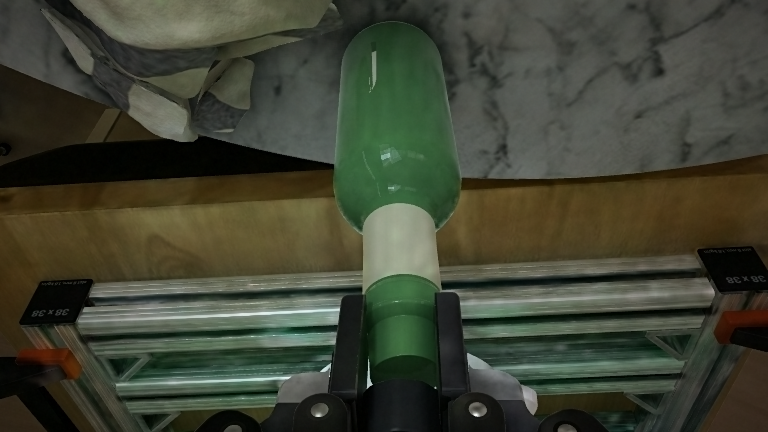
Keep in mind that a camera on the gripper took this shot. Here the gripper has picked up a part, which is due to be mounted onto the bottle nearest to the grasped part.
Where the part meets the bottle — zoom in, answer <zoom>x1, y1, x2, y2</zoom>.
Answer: <zoom>330, 302, 460, 432</zoom>
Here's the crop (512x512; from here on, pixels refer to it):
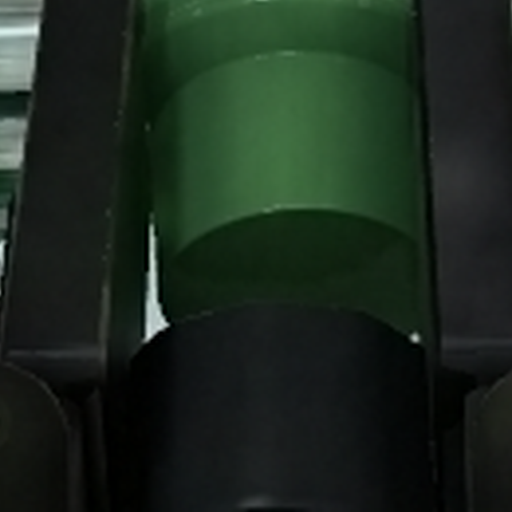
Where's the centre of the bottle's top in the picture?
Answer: (300, 294)
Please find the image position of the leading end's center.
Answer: (281, 395)
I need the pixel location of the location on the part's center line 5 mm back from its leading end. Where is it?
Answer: (283, 462)
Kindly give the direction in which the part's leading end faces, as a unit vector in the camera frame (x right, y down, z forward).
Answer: [0.01, -0.64, 0.77]
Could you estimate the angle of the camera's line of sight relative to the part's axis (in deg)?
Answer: 57°
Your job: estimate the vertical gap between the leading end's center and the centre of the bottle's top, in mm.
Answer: 7.9 mm
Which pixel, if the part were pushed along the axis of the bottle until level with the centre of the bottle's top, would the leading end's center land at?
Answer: (277, 295)
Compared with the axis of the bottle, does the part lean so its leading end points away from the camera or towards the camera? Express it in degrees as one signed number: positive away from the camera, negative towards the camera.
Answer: +2
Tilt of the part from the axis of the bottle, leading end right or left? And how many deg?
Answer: right, 1°
